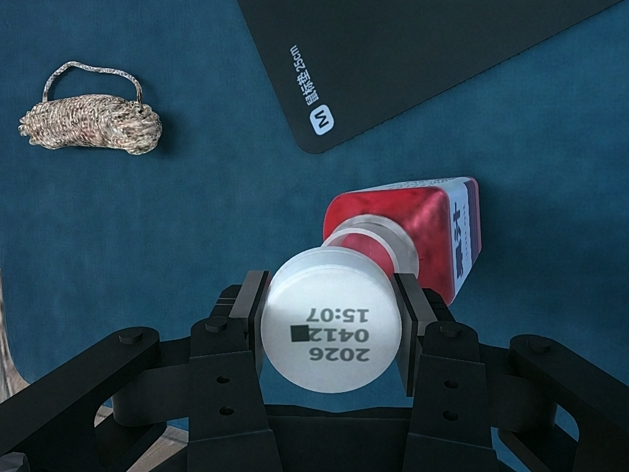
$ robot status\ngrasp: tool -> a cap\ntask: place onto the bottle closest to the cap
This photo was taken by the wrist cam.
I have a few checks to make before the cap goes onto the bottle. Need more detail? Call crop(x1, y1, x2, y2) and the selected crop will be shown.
crop(250, 190, 510, 450)
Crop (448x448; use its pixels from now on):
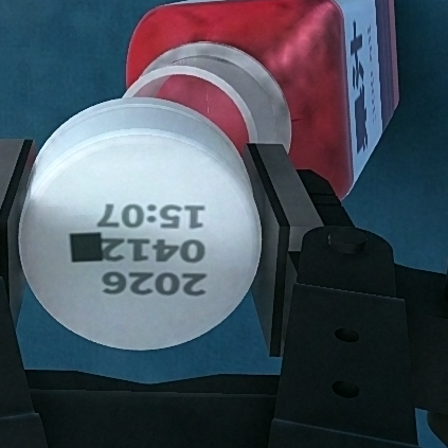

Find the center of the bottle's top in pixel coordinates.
x=182, y=141

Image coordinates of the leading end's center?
x=138, y=203

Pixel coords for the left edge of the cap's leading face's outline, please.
x=26, y=207

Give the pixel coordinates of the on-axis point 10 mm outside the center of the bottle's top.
x=166, y=152

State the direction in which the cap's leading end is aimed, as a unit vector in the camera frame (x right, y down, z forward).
[0.02, -0.28, 0.96]

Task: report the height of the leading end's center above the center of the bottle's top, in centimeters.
3.55

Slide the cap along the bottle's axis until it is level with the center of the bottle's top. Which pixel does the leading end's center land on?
x=199, y=157

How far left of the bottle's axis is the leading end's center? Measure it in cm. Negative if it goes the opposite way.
-0.40

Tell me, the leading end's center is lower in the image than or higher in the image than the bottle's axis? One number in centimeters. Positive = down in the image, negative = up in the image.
0.31

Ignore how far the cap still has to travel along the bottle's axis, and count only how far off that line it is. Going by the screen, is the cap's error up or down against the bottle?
The error is down on the screen.

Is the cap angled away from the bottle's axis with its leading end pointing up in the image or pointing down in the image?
Up

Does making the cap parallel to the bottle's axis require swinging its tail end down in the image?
No

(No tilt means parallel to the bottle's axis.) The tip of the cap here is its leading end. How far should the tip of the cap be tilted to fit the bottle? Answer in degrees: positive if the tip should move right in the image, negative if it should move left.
+22.6°

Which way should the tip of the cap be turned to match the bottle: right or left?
Right
